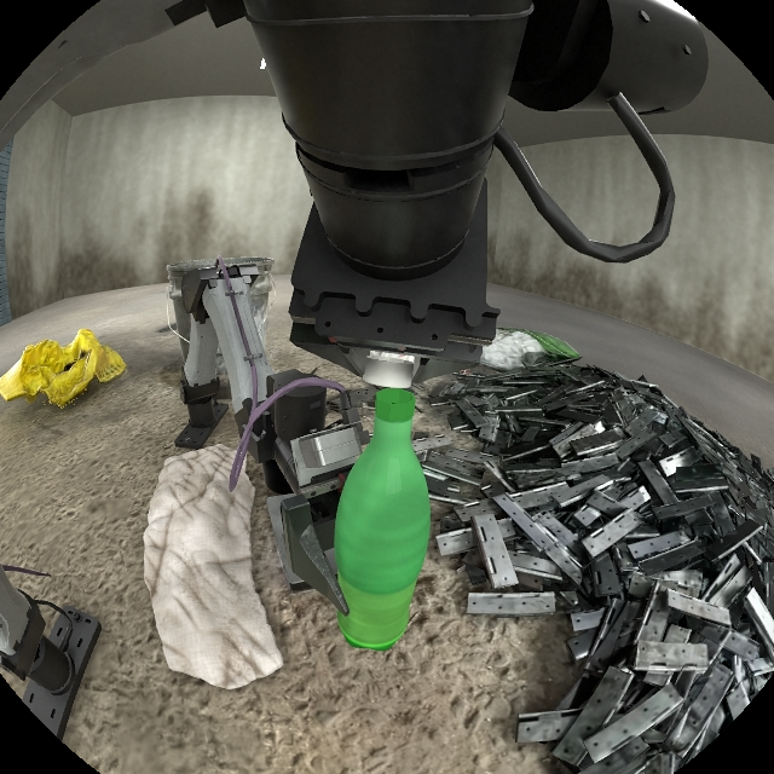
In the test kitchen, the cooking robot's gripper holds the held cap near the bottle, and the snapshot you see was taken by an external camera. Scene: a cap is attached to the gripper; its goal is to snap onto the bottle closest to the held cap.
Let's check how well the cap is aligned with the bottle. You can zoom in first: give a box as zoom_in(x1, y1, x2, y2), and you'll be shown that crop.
zoom_in(300, 320, 430, 450)
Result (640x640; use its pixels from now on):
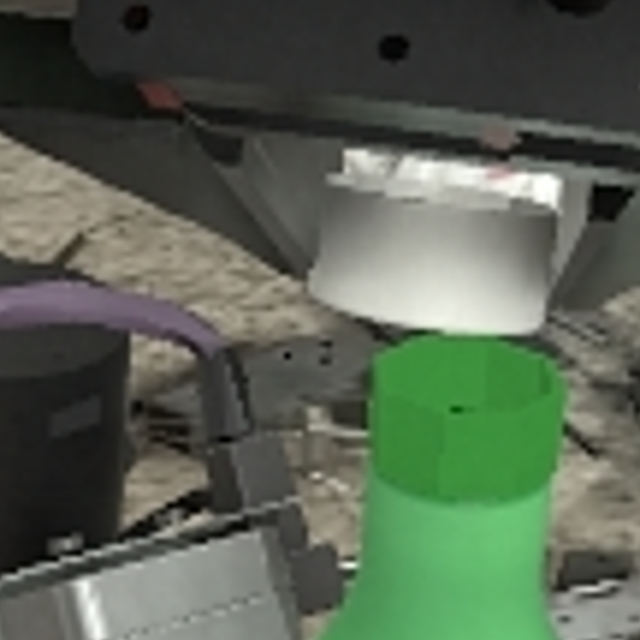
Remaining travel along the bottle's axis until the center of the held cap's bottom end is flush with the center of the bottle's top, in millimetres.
5.1 mm
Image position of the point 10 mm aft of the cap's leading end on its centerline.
(435, 231)
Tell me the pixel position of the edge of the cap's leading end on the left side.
(307, 293)
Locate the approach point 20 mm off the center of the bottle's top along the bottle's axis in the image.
(483, 219)
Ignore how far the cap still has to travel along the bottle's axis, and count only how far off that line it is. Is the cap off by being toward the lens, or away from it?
Away from the lens, 6.5 mm.
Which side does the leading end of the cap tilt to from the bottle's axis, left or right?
Left
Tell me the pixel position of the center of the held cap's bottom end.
(424, 310)
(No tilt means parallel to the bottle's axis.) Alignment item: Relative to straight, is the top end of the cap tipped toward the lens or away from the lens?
The top end is tipped 13.2° away from the lens.
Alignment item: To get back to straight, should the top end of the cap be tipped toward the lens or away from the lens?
The top end should be tipped 13.2° toward the lens.
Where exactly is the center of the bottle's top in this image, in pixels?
(469, 373)
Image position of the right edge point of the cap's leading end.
(542, 327)
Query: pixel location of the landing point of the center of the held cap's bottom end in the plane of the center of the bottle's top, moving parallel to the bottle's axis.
(421, 347)
